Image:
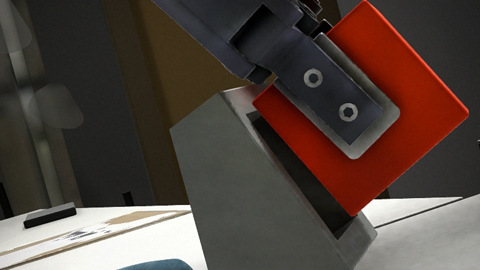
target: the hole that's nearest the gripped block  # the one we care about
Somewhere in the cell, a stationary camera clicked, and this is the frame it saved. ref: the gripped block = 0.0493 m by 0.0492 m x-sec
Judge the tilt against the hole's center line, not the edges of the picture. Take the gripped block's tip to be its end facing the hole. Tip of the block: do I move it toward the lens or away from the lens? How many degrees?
Away from the lens, 4°
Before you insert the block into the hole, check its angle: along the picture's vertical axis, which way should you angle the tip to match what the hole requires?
Up
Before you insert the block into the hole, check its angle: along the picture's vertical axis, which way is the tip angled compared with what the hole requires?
Down
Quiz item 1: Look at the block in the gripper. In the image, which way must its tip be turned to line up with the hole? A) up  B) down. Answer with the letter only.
A
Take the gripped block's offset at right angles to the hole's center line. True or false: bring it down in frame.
True
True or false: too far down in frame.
False
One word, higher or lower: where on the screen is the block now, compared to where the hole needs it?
higher
